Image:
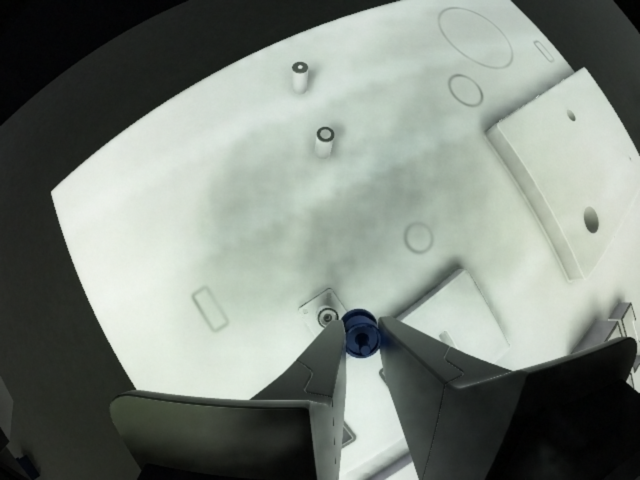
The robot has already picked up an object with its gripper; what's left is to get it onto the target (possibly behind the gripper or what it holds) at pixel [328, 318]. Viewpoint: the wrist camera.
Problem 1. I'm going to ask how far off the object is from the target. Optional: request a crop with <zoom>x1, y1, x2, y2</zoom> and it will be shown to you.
<zoom>300, 260, 430, 390</zoom>
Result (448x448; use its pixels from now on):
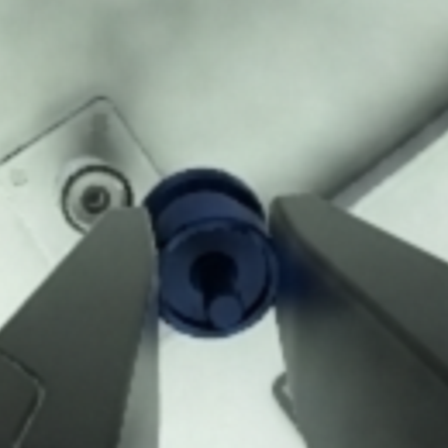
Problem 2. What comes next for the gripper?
Tilt the object's rear end 4 degrees right and 13 degrees up in the image, pivoting on its leading end. Shift the object 10.7 mm left and 2.7 mm up in the image. Then slide it straight on.
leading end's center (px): (199, 228)
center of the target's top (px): (97, 201)
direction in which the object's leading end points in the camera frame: [0.01, -0.08, 1.00]
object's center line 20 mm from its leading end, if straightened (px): (239, 254)
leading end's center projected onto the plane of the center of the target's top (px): (191, 222)
